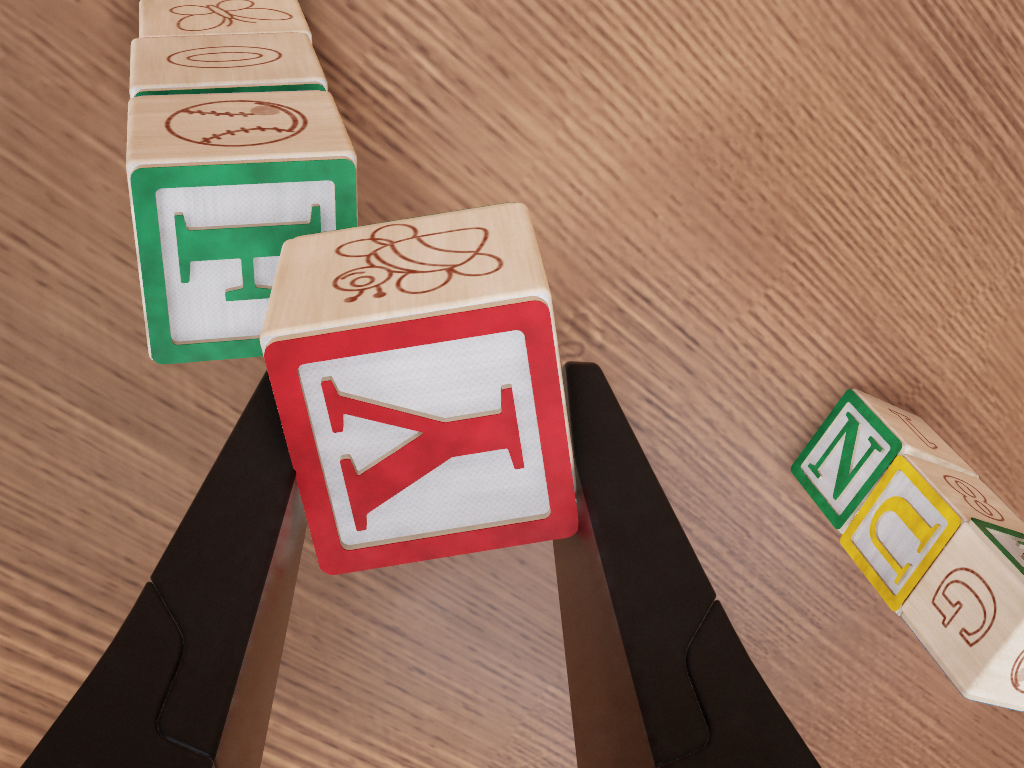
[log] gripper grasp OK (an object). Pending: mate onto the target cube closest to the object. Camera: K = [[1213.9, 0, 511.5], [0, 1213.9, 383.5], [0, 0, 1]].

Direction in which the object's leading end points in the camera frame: [-0.08, -0.46, 0.88]
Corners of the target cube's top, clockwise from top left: (127, 168), (356, 157), (360, 348), (151, 366)
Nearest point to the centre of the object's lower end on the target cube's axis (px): (264, 335)
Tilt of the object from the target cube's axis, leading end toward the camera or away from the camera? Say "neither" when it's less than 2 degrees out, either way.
Away
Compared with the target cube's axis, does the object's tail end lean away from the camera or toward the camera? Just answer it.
Toward
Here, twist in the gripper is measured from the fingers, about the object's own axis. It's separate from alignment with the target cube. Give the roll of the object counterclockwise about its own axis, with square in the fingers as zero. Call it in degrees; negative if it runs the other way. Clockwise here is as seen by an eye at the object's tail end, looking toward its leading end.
13
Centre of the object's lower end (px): (424, 325)
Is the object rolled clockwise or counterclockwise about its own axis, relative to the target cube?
Counterclockwise
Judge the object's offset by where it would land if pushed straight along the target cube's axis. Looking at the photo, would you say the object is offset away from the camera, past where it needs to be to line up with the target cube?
Yes
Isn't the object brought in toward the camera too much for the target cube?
No
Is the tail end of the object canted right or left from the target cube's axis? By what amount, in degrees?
9 degrees left
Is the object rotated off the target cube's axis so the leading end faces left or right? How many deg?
9 degrees right
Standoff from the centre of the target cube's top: 20.1 mm
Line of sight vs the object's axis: 25 degrees
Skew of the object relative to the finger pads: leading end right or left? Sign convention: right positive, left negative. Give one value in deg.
0
